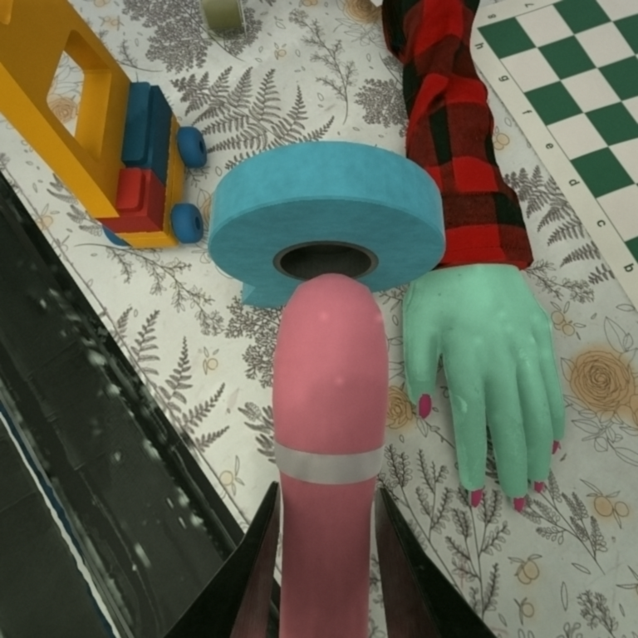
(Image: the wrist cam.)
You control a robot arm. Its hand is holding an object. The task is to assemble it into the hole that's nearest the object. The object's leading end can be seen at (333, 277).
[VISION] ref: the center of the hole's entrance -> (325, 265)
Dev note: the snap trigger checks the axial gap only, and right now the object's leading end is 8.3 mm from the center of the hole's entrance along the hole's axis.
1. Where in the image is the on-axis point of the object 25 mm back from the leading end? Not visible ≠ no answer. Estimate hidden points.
(331, 335)

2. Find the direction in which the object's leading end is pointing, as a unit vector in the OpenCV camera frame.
[0.03, -0.99, 0.10]

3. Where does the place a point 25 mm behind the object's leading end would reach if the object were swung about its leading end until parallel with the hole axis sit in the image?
(333, 334)

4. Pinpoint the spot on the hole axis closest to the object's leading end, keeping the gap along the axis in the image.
(325, 282)

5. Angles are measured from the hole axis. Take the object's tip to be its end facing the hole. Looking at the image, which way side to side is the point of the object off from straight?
Right

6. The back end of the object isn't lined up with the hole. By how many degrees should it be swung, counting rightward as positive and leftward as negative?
+1.6°

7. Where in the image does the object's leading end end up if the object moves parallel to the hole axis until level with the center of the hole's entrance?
(333, 259)

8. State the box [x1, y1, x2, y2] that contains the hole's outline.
[280, 244, 371, 280]

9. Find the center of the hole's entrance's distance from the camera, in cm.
14.1 cm

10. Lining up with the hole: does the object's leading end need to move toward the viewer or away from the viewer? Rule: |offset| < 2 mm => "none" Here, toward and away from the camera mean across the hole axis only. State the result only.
Away

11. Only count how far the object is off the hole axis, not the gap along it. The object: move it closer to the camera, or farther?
Farther

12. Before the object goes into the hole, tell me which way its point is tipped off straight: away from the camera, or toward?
Toward
